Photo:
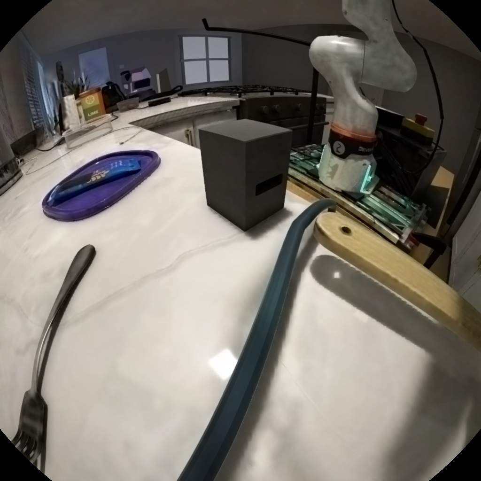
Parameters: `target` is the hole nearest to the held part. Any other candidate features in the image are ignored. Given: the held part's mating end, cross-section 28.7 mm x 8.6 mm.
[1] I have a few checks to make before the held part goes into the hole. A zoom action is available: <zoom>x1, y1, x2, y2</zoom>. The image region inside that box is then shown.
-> <zoom>181, 100, 481, 400</zoom>
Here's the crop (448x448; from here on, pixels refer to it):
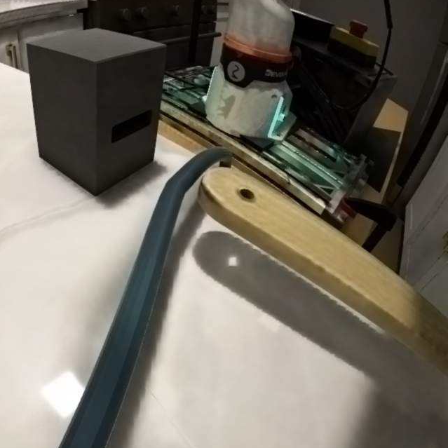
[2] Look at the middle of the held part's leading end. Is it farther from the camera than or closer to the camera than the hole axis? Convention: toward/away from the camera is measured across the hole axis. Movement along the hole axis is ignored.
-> Closer
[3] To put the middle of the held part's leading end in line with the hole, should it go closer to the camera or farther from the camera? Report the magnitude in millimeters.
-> Farther, 7.0 mm
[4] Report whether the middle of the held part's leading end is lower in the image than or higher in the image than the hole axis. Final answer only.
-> Lower
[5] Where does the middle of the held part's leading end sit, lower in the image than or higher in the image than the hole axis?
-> Lower
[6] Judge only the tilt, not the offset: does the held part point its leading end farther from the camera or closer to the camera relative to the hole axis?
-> Closer
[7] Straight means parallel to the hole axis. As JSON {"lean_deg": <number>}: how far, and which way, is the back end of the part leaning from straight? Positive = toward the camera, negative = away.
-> {"lean_deg": -4}
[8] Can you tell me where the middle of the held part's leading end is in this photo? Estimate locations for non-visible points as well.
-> (203,179)
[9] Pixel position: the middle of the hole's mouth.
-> (132,125)
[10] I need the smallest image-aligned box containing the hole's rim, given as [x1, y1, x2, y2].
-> [111, 108, 152, 144]
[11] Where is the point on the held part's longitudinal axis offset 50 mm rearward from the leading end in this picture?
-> (310,245)
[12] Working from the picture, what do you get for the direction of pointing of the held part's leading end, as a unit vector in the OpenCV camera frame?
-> [-0.72, -0.50, 0.48]
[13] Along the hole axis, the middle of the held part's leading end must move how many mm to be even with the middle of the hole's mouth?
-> 46.4 mm
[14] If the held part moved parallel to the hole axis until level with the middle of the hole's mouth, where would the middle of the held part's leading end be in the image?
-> (119,133)
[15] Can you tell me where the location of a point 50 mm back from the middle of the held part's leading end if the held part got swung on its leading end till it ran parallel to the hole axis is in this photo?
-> (310,247)
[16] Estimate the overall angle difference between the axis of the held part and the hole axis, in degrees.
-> 4°
